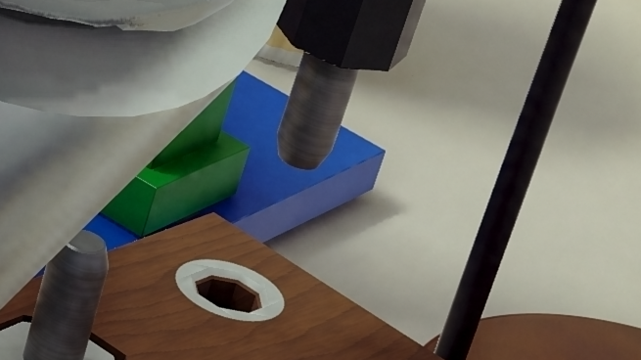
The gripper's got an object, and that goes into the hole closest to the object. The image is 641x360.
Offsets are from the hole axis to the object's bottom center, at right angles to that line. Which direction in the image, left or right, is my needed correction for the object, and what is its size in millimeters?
Left, 4.3 mm
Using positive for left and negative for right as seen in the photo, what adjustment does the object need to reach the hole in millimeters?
+4.3 mm
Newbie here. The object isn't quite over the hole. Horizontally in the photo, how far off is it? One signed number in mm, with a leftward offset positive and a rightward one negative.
-4.3 mm
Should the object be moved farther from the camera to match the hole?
Yes
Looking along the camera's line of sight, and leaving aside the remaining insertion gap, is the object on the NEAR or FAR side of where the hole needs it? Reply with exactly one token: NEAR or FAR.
NEAR
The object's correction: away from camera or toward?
Away from the camera.
